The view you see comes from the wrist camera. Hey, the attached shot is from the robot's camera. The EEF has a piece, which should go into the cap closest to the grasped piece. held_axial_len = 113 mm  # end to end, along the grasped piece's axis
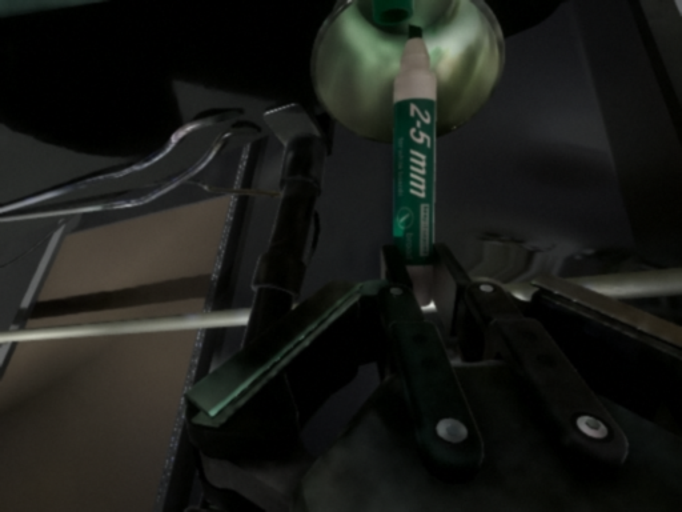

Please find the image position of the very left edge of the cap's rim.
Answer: (377, 18)

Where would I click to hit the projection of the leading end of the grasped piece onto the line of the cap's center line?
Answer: (393, 30)

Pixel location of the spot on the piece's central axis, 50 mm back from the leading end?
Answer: (412, 152)

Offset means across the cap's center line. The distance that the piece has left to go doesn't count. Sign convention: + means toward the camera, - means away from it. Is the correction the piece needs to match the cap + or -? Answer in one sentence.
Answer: The correction is -.

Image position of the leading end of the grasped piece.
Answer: (413, 24)

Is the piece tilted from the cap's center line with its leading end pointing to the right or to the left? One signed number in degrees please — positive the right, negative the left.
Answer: 3

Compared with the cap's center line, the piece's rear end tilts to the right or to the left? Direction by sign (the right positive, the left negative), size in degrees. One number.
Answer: -3

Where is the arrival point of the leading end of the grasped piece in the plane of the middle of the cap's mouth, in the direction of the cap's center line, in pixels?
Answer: (413, 9)

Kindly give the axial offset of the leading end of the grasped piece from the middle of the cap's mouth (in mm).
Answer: 5.5 mm

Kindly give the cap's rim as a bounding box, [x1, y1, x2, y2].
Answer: [378, 8, 408, 23]

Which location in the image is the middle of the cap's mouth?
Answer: (393, 16)

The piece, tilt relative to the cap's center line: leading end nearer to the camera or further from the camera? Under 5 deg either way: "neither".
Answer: neither
